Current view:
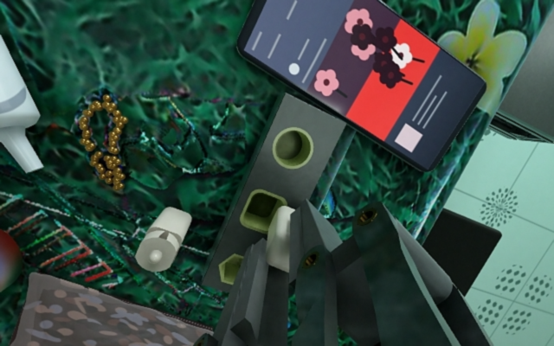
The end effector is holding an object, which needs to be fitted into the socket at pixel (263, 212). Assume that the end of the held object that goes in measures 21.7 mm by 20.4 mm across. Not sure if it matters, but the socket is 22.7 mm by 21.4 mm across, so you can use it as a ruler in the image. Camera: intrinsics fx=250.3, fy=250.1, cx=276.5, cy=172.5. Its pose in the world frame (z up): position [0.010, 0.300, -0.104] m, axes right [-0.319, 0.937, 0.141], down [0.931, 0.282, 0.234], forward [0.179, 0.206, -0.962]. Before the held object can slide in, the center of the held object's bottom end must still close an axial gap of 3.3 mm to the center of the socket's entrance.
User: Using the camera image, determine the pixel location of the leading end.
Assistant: (287, 224)

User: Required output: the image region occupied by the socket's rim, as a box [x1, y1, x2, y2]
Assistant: [243, 192, 283, 231]

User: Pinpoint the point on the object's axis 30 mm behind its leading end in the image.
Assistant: (289, 250)

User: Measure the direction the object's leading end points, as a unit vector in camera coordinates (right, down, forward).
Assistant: [0.01, -0.25, 0.97]

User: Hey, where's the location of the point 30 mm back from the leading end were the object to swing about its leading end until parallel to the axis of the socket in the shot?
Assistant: (298, 249)

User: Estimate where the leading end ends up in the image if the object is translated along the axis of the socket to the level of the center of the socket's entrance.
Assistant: (286, 222)

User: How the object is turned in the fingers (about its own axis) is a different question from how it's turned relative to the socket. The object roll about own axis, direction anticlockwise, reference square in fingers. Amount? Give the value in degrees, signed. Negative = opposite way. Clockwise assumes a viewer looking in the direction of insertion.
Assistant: 23

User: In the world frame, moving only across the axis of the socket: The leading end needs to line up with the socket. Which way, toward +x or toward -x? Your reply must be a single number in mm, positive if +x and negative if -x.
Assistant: -2.5

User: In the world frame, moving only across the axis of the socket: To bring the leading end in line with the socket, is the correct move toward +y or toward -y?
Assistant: -y

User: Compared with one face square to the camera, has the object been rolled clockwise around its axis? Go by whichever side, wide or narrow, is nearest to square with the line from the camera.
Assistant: yes

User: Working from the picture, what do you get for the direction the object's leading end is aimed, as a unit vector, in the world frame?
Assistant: [-0.06, 0.14, -0.99]

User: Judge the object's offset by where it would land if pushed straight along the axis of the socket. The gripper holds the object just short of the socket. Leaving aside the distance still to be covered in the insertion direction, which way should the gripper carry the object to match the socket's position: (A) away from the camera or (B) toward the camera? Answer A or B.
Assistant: B

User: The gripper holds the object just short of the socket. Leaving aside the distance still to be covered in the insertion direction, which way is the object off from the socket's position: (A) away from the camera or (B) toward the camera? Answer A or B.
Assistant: A

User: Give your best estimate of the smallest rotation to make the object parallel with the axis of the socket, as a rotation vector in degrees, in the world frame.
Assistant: [-8, -3, 0]

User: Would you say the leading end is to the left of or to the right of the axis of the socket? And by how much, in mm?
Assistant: right, 11.7 mm

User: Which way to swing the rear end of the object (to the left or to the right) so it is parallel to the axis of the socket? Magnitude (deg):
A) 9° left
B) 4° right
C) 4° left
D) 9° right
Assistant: D

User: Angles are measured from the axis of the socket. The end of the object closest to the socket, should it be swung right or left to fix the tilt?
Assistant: It should be swung left.

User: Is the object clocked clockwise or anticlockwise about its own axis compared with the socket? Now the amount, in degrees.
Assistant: anticlockwise, 1°

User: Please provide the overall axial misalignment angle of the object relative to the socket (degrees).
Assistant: 9°
